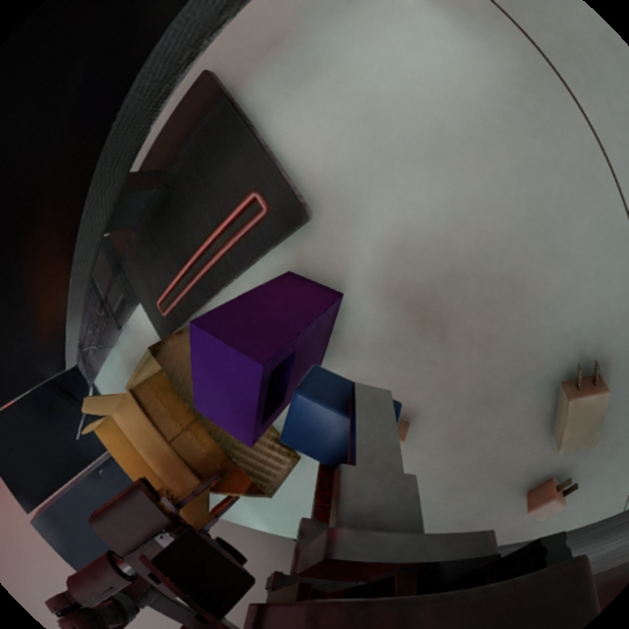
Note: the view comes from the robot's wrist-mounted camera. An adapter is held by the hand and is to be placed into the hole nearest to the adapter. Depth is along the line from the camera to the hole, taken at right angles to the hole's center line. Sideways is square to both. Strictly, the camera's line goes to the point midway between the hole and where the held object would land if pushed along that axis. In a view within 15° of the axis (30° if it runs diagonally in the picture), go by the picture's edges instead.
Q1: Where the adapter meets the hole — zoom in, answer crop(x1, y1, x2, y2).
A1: crop(210, 350, 370, 510)
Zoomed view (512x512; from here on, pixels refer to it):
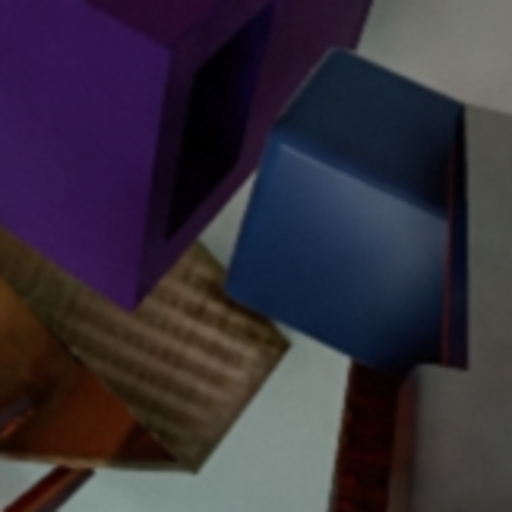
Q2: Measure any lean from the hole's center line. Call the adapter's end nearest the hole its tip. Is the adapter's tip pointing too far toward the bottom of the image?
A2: Yes
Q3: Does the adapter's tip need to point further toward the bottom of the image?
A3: No
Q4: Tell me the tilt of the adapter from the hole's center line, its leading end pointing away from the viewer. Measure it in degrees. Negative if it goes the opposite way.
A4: -3
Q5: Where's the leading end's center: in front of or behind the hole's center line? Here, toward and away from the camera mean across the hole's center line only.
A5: in front
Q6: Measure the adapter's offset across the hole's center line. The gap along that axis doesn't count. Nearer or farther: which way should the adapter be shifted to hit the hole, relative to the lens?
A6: Farther
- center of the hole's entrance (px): [218, 125]
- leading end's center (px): [266, 169]
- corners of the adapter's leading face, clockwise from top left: [324, 40], [270, 205], [213, 286], [261, 120]
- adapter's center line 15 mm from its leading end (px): [363, 216]
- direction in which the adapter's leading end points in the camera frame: [-0.89, -0.39, 0.23]
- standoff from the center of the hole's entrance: 12 mm
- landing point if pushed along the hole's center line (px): [197, 130]
